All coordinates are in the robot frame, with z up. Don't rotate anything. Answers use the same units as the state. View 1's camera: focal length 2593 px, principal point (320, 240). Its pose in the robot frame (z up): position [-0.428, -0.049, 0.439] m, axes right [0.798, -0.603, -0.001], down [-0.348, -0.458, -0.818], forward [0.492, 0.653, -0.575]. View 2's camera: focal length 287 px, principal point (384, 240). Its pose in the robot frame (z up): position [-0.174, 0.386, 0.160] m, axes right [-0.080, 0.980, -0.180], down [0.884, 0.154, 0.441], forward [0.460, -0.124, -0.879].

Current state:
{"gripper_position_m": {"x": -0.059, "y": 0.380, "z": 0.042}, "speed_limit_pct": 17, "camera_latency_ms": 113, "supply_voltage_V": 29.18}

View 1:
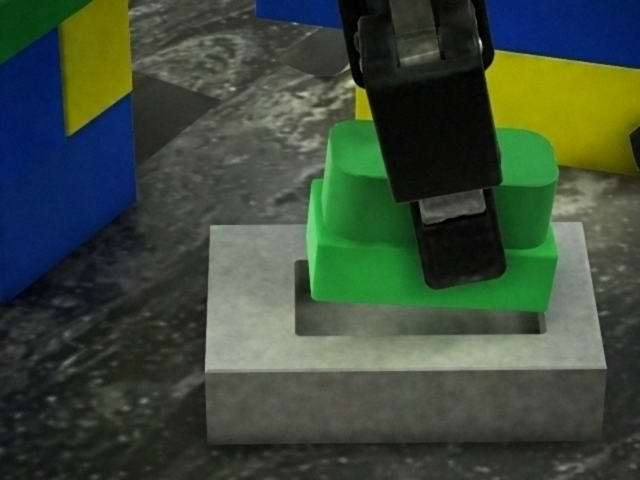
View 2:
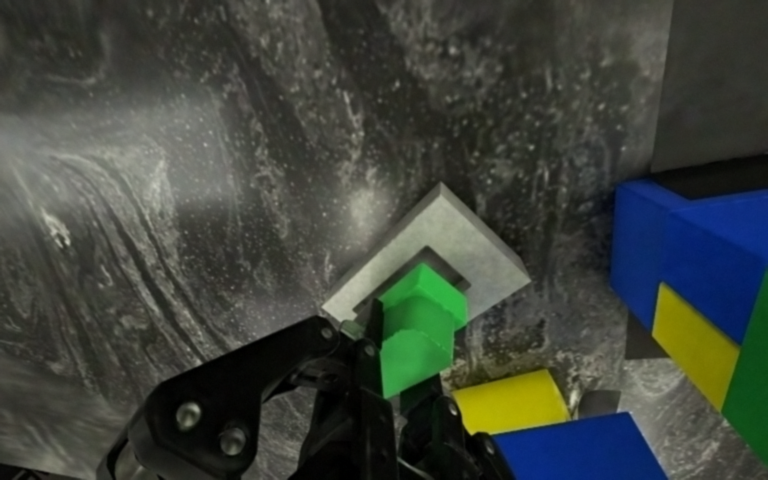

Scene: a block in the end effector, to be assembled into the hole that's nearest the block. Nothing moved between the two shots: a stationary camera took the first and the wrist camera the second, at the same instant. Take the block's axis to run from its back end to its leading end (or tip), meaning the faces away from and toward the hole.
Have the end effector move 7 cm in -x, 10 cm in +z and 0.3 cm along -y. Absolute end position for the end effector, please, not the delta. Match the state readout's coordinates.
{"x": -0.129, "y": 0.377, "z": 0.142}
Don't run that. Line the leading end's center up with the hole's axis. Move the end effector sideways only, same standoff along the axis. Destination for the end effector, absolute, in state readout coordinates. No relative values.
{"x": -0.061, "y": 0.380, "z": 0.042}
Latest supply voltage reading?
29.18 V
